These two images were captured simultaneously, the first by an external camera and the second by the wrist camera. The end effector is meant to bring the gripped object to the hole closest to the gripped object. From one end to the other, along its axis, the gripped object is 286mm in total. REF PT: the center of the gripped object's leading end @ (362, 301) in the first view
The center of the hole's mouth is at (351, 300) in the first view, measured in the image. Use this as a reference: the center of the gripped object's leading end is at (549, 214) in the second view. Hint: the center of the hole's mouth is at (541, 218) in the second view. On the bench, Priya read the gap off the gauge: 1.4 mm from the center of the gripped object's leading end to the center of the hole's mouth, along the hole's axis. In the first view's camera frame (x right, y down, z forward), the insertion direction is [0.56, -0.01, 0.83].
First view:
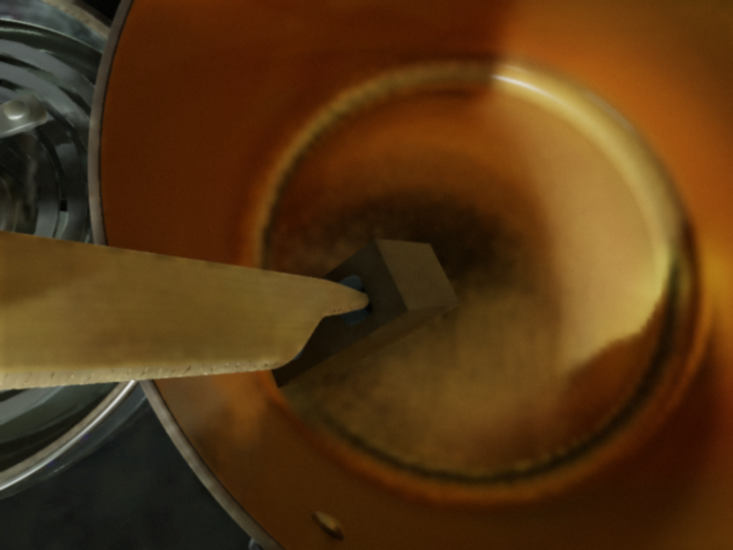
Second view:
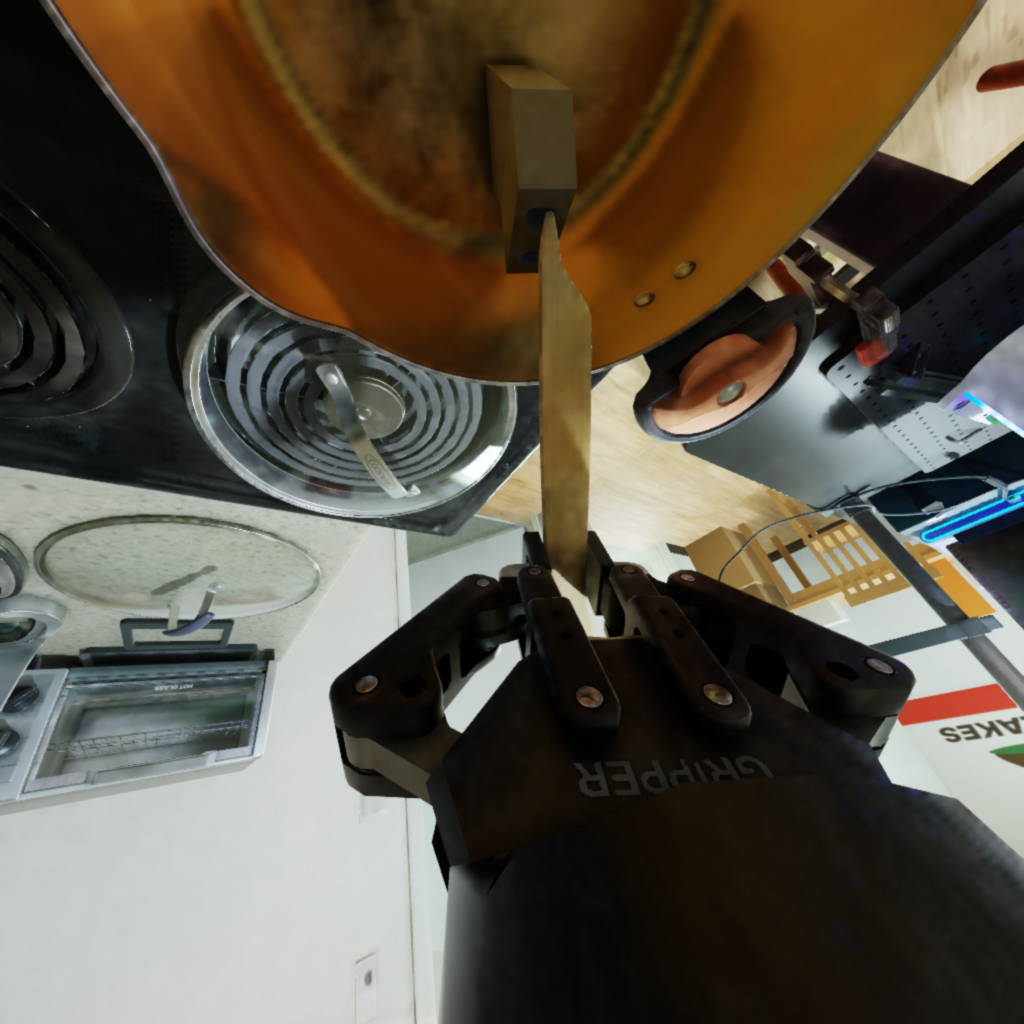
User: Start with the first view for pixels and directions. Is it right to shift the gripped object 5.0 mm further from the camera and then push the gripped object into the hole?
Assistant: No. Tilt the gripped object's tail end 5° toward the bottom of the picture, pivoting on its leading end. Then make that move, and push it straight in.
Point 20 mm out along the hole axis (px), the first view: (307, 304)
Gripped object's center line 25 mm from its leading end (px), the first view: (307, 297)
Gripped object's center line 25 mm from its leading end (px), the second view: (549, 274)
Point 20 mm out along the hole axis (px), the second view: (544, 266)
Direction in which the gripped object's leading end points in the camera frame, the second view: [-0.01, -1.00, -0.01]
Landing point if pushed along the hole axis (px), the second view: (549, 211)
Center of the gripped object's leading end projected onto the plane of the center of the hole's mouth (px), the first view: (365, 301)
